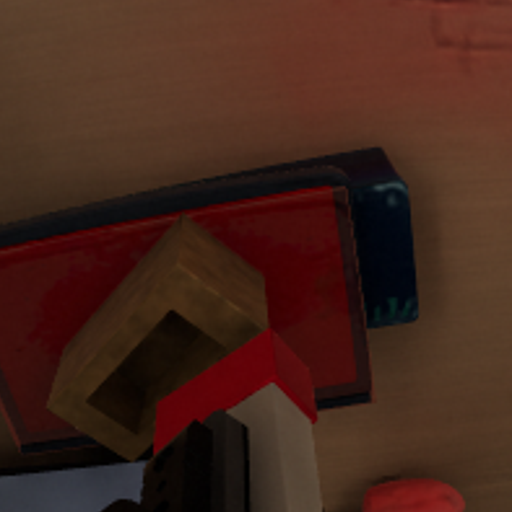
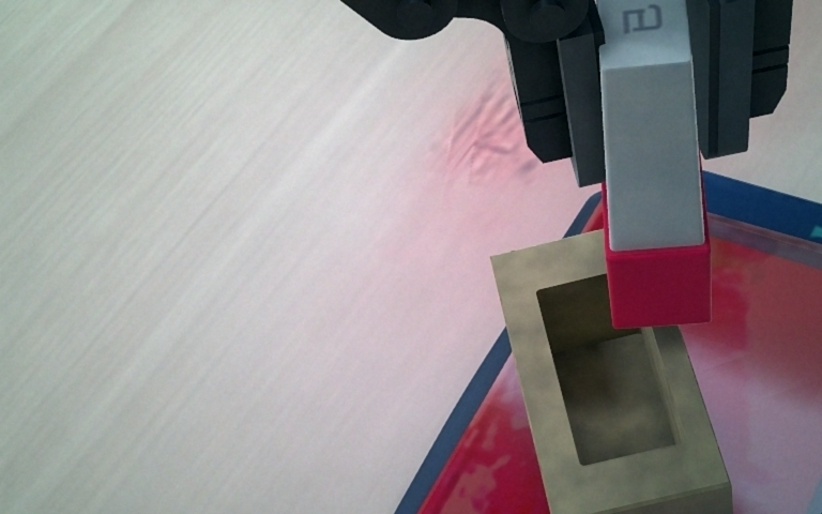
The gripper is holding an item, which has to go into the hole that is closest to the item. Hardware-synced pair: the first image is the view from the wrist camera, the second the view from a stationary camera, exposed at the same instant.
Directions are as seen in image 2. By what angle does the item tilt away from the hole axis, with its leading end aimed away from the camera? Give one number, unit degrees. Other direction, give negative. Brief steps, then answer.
If it were straight, the item would be seen about 37° from end-on
It's seen about 37° from end-on
Its rear end leans 37 - 37 = 0°
Answer: 0
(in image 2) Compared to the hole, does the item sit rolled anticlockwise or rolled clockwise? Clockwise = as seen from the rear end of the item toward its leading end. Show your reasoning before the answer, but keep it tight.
Across its leading end, its midline runs from (608, 246) to (703, 239)
Matched to the hole, that would run from (609, 253) to (701, 232)
So it's rolled about 11° clockwise
Answer: Clockwise
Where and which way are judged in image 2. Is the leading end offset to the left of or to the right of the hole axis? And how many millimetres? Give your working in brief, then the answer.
Leading end at (655, 243), hole at (607, 362)
Gap along the axis ≈ 10.0 mm
Pushed straight in, it lands at (659, 274)
Its miss has a component of 62.3 px to the right
Scale that way ≈ 5.42 px/mm
Offset = 62.3 / 5.42 = 11.5 mm
Answer: Right, 11.5 mm
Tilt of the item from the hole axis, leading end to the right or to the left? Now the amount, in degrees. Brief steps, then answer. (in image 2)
Leading end at (655, 243)
50 mm back along its center line: (643, 51)
If it were straight, that would be at (635, 51)
The difference has a component of 8.1 px to the right
At about 6.44 px/mm, that's 8.1 / 6.44 = 1.3 mm
Its rear end leans asin(1.3 / 50) = 1° that way, so its leading end points to the left
Answer: Left, 1°
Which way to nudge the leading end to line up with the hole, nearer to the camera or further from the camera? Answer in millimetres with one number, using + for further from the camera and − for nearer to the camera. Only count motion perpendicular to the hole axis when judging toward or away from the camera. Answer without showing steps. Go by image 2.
-18.2
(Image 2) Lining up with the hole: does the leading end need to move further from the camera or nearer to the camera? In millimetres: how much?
Nearer, 18.2 mm
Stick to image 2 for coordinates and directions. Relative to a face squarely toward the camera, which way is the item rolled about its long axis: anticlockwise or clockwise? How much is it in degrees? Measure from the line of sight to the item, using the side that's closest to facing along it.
Anticlockwise, 1°
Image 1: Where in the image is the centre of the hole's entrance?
(153, 376)
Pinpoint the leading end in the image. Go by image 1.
(232, 386)
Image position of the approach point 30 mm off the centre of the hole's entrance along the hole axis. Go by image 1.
(145, 445)
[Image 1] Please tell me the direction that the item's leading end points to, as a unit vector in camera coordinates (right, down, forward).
[-0.02, -0.57, 0.82]
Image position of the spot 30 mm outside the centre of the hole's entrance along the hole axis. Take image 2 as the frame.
(591, 265)
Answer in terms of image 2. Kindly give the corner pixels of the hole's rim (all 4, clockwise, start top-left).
(535, 290), (632, 266), (687, 441), (580, 466)
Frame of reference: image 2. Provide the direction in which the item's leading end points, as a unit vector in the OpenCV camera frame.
[0.17, 0.60, 0.78]
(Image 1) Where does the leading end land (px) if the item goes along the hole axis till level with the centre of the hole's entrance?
(231, 365)
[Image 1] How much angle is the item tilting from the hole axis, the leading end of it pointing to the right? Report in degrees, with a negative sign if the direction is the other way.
-1
